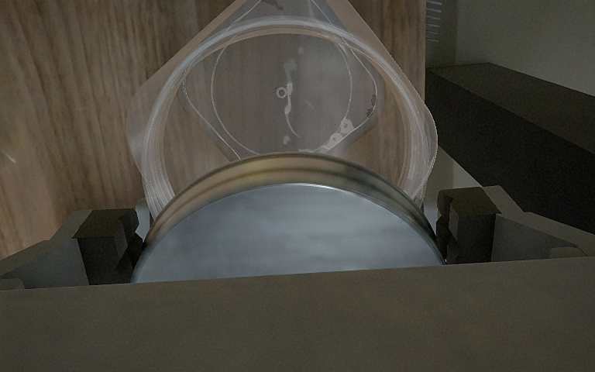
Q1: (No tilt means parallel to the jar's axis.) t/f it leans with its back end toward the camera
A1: false
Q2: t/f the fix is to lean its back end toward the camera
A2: true
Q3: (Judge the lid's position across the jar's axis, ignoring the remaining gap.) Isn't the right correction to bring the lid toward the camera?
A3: Yes
